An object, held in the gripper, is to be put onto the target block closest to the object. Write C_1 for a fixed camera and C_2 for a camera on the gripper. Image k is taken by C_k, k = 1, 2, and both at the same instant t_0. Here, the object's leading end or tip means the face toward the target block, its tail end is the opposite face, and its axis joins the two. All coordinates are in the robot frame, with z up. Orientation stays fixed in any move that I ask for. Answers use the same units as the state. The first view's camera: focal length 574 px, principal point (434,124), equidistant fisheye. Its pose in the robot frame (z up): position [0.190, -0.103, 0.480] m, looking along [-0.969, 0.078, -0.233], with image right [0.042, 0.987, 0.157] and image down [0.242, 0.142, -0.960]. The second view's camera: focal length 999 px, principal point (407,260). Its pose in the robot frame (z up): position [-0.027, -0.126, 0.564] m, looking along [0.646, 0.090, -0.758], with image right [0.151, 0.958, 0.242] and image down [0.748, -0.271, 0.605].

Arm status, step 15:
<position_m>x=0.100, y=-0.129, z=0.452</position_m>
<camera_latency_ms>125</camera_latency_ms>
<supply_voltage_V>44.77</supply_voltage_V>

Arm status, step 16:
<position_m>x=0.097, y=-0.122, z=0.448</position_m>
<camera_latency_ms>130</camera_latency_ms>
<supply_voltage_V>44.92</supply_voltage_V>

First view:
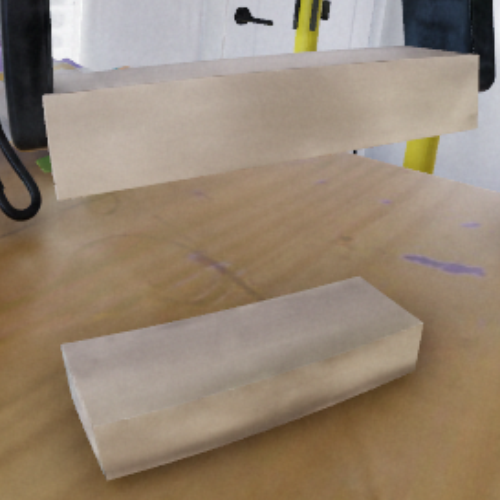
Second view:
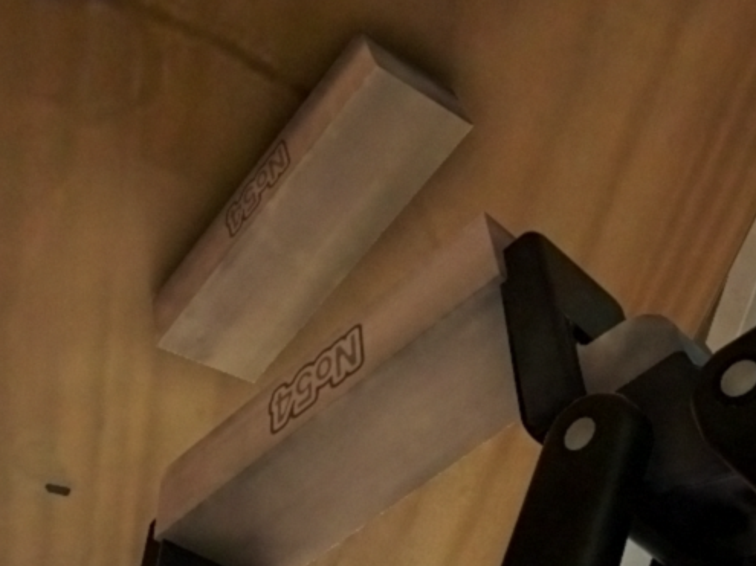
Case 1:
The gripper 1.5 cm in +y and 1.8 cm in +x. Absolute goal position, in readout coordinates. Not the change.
x=0.115, y=-0.107, z=0.448
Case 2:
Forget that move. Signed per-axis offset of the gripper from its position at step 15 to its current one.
x=-0.003, y=0.007, z=-0.004
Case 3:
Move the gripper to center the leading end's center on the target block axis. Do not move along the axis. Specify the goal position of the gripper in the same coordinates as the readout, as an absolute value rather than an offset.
x=0.097, y=-0.124, z=0.448
